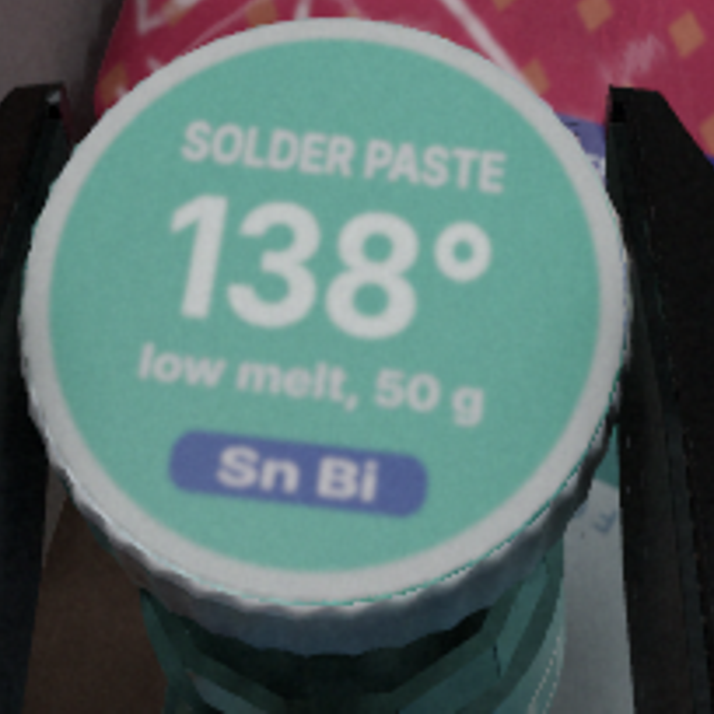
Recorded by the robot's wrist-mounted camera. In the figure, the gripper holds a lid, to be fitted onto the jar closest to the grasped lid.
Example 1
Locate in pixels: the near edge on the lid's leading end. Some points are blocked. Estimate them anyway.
(419, 642)

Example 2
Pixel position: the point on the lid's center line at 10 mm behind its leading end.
(326, 297)

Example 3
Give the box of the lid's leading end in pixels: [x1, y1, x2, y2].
[46, 92, 618, 655]

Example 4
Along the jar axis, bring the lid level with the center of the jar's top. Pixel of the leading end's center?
(375, 504)

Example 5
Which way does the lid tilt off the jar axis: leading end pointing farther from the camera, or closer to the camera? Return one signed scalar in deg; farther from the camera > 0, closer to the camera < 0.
8

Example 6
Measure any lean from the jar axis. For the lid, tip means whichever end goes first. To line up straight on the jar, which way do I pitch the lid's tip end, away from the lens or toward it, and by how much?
Toward the lens, 8°

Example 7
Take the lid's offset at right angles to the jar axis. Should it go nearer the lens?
No

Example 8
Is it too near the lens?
Yes

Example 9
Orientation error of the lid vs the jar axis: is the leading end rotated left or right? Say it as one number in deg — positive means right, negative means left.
-3

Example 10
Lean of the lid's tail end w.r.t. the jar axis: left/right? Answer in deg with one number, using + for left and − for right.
-3
